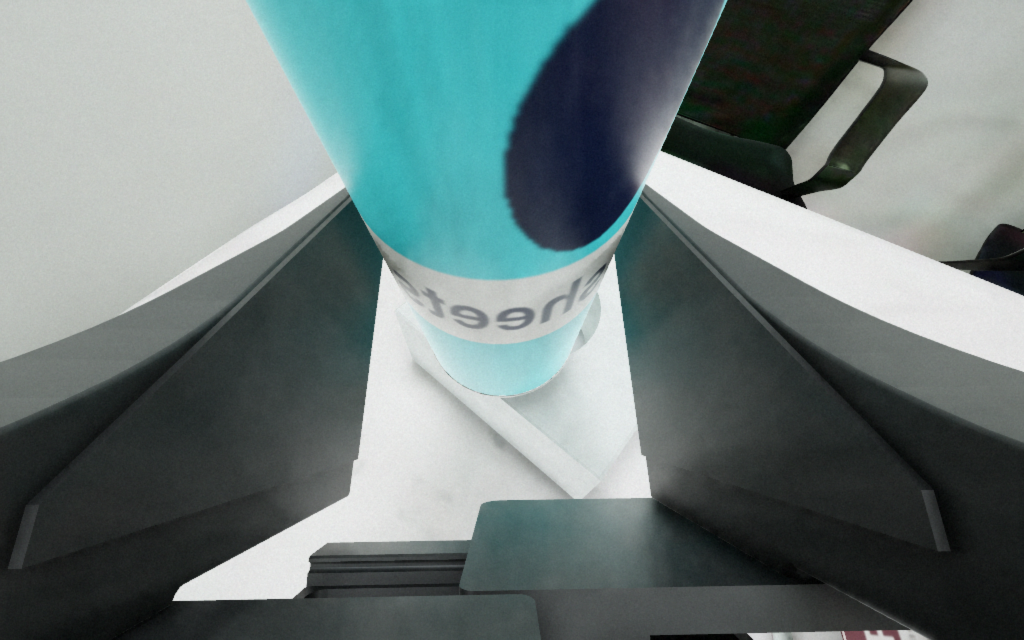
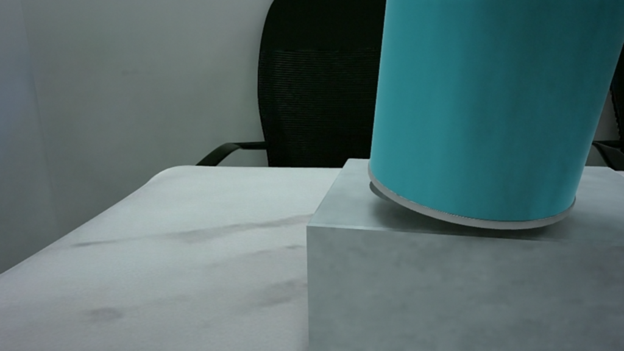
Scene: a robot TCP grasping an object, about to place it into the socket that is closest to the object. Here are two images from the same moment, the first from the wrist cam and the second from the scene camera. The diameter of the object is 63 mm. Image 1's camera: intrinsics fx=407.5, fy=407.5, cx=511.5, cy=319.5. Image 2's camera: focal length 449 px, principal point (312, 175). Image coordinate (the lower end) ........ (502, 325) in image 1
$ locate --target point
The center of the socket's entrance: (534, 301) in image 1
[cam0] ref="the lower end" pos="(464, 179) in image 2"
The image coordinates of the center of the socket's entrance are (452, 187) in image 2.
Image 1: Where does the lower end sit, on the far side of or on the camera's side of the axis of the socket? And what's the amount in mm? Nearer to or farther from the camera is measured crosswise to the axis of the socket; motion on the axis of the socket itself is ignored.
21.2 mm to the camera's side
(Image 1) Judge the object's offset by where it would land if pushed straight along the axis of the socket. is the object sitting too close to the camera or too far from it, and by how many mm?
too close to the camera, 21.2 mm
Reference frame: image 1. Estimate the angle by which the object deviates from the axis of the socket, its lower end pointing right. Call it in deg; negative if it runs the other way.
1
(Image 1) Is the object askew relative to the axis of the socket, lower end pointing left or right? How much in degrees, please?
1° right
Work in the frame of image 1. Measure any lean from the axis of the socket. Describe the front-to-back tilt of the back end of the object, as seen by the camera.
Leaning toward the camera
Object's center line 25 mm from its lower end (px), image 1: (501, 300)
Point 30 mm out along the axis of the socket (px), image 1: (540, 260)
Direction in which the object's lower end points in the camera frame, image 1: [-0.01, 0.39, 0.92]
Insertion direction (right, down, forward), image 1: [-0.03, 0.54, 0.84]
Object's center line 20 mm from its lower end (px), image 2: (476, 120)
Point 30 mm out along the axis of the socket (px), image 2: (458, 108)
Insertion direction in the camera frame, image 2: [0.02, 0.97, 0.26]
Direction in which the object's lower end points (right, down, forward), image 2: [-0.04, 0.91, 0.41]
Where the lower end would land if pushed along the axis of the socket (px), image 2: (462, 208)
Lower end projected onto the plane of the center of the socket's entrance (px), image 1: (502, 337)
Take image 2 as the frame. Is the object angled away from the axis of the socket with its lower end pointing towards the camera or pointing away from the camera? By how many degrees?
8° away
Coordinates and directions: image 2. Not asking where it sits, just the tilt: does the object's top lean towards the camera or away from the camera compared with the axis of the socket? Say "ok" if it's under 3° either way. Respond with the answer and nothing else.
Towards
